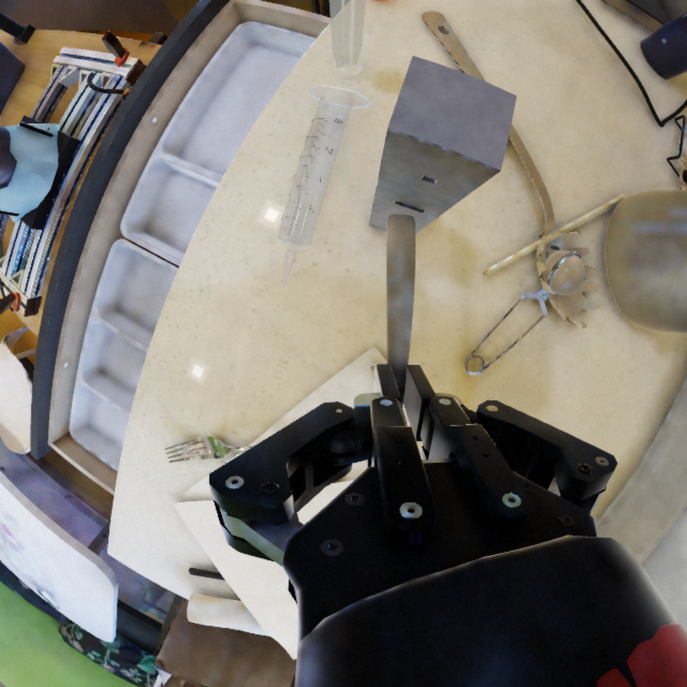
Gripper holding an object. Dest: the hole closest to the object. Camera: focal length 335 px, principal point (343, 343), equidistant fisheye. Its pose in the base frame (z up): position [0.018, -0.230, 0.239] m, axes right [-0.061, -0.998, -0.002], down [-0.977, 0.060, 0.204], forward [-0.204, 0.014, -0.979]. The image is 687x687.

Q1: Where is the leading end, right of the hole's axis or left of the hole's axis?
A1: Left

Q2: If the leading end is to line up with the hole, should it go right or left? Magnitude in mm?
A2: Right, 3.0 mm

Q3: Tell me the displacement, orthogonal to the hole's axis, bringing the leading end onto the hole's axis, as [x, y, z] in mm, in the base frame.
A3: [-1.4, -3.7, -7.5]

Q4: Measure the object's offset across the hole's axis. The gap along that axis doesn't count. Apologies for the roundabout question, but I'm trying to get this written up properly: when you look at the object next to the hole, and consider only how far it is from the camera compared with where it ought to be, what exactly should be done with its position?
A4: Move it farther from the camera

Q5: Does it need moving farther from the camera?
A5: Yes.

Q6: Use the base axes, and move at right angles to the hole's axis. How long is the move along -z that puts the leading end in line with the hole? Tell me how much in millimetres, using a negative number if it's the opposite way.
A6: 7.5

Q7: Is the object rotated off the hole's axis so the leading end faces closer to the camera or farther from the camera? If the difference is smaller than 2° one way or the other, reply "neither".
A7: Farther

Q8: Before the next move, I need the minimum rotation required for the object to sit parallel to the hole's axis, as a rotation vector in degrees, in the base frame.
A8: [-2, -7, -16]

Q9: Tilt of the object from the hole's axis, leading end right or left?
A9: Left
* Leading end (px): (401, 214)
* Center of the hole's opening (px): (409, 206)
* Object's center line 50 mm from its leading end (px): (399, 311)
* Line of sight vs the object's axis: 73°
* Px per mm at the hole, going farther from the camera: 0.5
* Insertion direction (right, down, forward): [0.30, -0.93, -0.20]
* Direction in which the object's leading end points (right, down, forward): [0.03, -1.00, -0.09]
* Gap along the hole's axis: 7.4 mm
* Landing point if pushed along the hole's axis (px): (405, 201)
